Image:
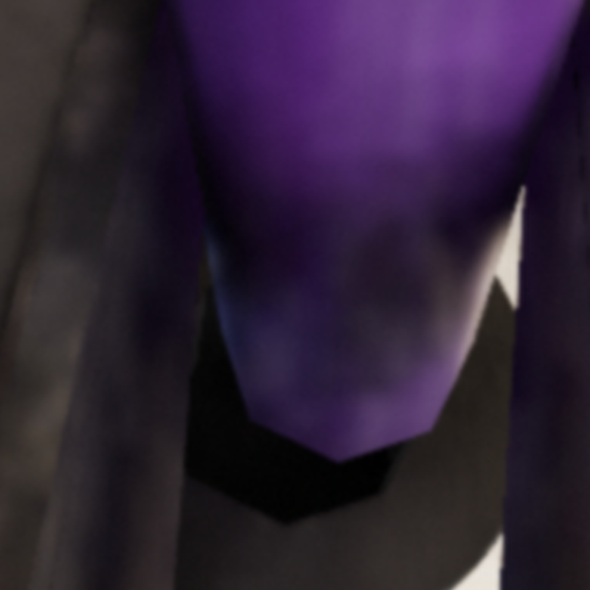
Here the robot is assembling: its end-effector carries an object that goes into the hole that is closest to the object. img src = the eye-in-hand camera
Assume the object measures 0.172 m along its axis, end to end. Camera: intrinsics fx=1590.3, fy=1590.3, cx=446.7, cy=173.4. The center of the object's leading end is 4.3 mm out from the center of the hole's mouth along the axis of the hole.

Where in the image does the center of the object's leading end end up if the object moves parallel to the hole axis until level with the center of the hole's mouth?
[338, 361]
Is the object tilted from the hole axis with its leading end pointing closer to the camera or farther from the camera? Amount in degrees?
4 deg farther
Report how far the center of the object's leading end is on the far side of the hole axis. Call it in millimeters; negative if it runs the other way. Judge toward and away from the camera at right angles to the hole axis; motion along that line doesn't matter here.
2.6
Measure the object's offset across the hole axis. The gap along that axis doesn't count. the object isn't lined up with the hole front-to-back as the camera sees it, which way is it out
back, away from the camera
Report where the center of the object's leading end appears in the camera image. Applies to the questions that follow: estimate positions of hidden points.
[346, 339]
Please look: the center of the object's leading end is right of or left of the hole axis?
right
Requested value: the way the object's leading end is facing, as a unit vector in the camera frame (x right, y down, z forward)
[-0.08, 0.38, 0.92]
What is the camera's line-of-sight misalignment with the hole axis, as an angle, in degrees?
18
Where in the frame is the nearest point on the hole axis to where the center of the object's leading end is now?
[302, 366]
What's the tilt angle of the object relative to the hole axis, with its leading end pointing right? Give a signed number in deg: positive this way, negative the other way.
5
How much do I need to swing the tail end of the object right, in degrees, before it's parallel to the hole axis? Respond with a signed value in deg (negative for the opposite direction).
5
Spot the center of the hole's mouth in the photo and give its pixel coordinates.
[295, 387]
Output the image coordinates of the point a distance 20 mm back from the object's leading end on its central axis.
[354, 223]
